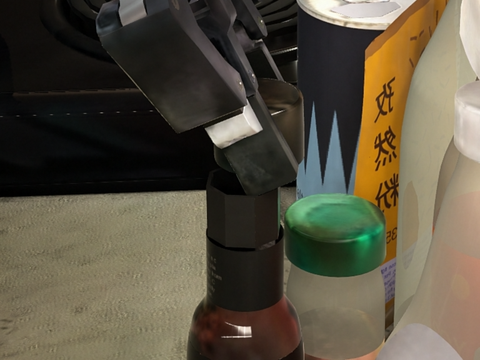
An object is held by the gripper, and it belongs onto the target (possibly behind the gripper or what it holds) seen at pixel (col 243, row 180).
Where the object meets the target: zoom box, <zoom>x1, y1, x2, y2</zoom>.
<zoom>150, 80, 340, 270</zoom>
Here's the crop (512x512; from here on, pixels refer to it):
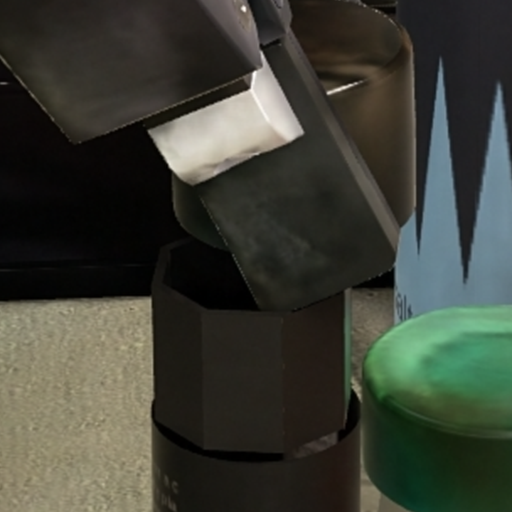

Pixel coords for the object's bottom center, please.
(294, 204)

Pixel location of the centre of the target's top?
(251, 269)

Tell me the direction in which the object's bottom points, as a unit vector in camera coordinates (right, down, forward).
[0.03, 0.88, 0.47]

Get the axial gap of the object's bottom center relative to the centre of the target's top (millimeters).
5 mm

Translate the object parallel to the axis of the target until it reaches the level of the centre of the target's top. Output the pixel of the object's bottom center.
(295, 232)

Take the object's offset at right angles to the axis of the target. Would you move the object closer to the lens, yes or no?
Yes

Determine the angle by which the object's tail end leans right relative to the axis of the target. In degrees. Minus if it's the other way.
-1
